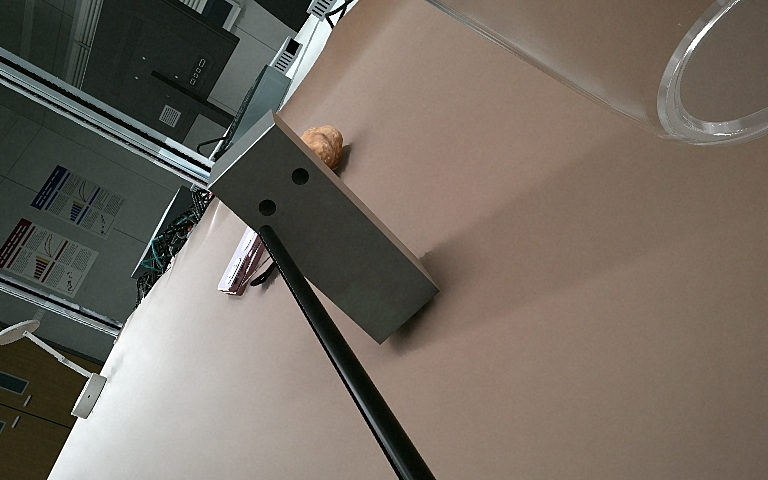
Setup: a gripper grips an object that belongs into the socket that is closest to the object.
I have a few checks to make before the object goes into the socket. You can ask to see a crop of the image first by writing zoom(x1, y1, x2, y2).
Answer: zoom(200, 180, 300, 280)
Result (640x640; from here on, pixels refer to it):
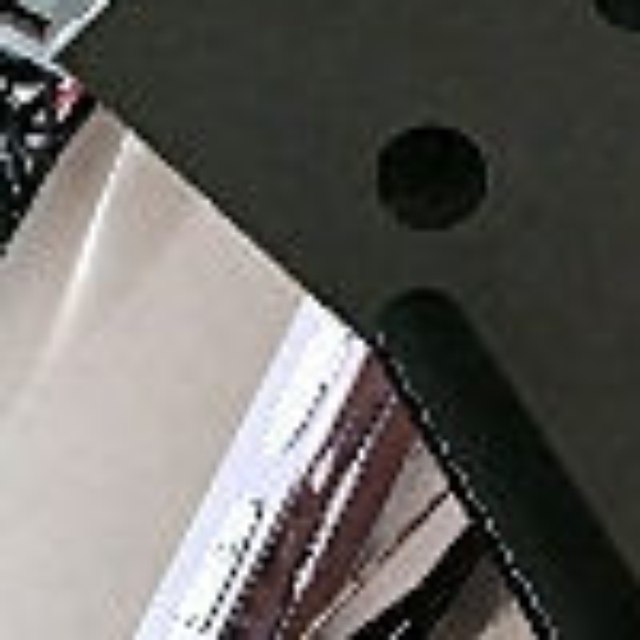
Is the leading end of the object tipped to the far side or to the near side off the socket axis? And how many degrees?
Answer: near side, 3 degrees
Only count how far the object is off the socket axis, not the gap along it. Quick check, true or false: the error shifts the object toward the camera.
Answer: False
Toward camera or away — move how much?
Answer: 1.4 mm toward the camera.
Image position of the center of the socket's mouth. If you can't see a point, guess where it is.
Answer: x=431, y=178
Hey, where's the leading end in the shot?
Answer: x=421, y=336
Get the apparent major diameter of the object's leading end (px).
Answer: 102 px
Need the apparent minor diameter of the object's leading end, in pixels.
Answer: 92 px
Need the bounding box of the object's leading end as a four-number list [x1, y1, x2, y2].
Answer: [371, 288, 470, 383]
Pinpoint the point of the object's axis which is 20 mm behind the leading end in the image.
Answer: x=501, y=466
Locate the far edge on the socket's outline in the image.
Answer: x=436, y=231
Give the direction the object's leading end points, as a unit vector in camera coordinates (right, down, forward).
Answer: [-0.38, -0.36, 0.86]
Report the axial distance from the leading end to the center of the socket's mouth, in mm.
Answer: 26.3 mm
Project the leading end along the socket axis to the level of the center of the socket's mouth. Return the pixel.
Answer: x=410, y=201
